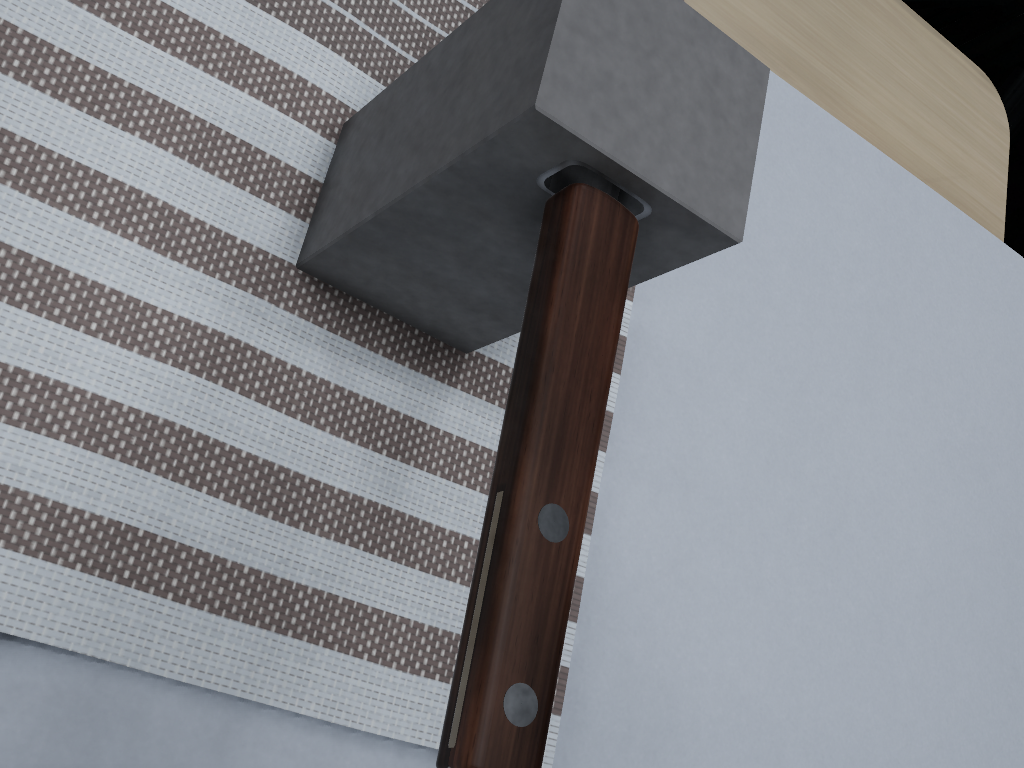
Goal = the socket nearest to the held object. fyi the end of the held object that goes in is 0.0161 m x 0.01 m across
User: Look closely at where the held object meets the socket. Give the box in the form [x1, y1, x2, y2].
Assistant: [380, 70, 790, 480]
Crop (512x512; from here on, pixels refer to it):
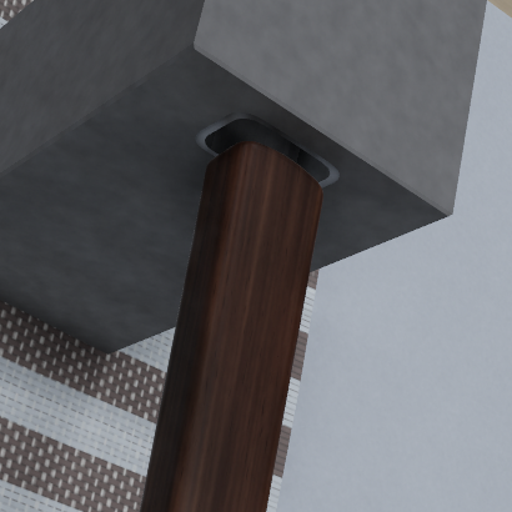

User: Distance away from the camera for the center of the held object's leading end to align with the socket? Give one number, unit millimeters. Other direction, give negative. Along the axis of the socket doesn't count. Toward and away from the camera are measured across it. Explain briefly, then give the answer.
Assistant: Leading end at (267, 167), socket at (267, 157)
Gap along the axis ≈ 3.3 mm
Pushed straight in, it lands at (272, 148)
Its miss has a component of 9.8 px nearer to the camera
Scale that way ≈ 3.89 px/mm
Offset = 9.8 / 3.89 = 2.5 mm
Final answer: 2.5

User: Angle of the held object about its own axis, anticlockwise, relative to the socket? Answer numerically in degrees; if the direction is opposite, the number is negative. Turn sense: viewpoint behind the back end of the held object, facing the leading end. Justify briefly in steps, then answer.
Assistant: Across its leading end, its midline runs from (227, 141) to (306, 192)
Matched to the socket, that would run from (227, 141) to (306, 192)
So it's rolled about 0°
Final answer: 0

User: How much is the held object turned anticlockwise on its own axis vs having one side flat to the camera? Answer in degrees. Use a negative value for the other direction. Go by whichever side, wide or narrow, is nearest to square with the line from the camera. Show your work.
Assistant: Across its leading end, its midline runs from (227, 141) to (306, 192)
Square to the camera, that would run from (216, 158) to (319, 176)
So it's rolled about 34° clockwise
Final answer: -34

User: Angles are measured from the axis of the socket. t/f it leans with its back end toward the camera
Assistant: true

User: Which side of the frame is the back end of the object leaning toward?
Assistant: Right

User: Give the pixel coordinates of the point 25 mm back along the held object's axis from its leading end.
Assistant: (239, 318)

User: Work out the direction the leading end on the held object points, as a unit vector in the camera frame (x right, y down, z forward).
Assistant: [0.19, -0.88, 0.45]

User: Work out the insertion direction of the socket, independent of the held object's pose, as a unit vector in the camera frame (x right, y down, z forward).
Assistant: [0.22, -0.90, 0.38]

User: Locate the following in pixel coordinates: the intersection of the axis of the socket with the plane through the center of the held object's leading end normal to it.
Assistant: (263, 176)

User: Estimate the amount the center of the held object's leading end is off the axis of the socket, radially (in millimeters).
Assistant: 2.5 mm
